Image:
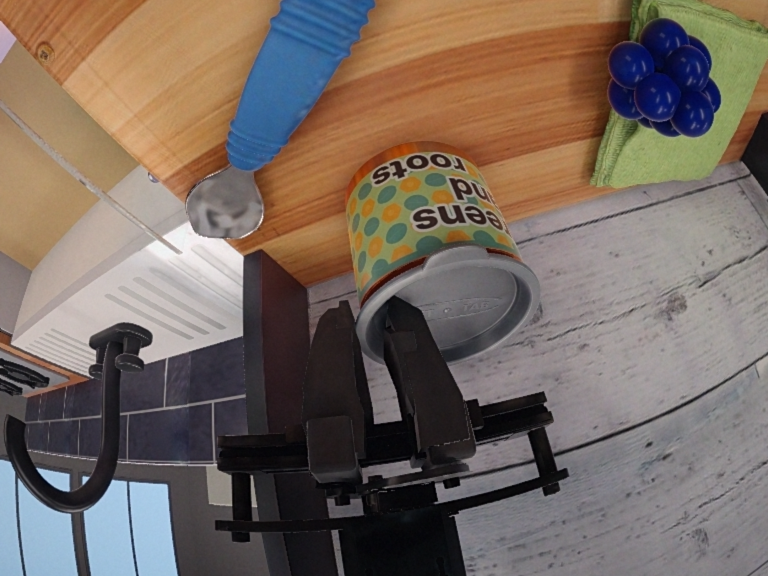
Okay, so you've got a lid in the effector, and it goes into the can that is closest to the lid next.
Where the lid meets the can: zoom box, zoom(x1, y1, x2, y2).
zoom(300, 190, 590, 480)
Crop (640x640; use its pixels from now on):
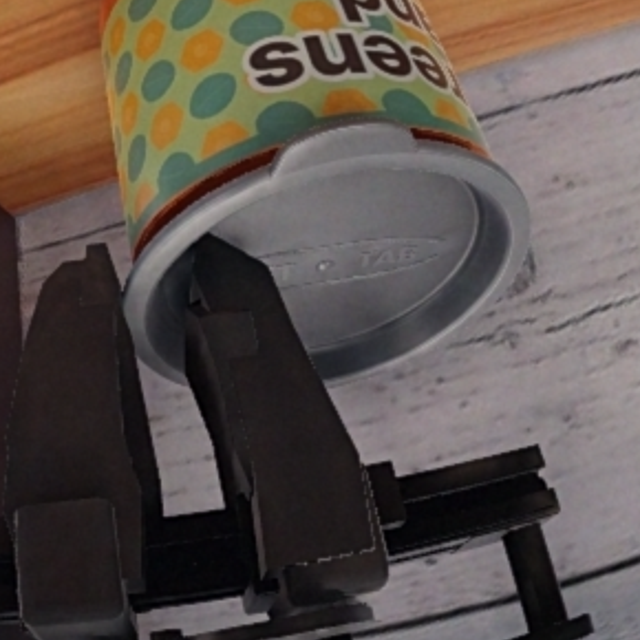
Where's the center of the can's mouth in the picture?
(320, 241)
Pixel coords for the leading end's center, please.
(324, 264)
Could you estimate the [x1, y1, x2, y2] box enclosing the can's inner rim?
[138, 132, 494, 316]
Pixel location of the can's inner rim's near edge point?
(295, 145)
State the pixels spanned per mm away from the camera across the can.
2.6
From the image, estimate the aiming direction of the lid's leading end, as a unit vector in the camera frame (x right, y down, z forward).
[-0.14, -0.76, 0.63]
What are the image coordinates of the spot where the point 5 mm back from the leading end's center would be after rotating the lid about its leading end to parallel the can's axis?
(331, 292)
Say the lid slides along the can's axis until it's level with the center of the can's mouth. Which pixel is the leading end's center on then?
(315, 232)
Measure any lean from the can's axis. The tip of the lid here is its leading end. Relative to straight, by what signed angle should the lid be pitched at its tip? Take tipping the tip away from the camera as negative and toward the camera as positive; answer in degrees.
+9°
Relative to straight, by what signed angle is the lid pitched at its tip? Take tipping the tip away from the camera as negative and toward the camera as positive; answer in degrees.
-9°
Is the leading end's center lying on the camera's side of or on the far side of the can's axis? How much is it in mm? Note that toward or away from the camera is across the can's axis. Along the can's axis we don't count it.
camera's side, 3.8 mm
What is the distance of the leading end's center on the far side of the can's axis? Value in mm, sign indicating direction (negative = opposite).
-3.8
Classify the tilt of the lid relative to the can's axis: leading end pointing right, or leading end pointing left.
left
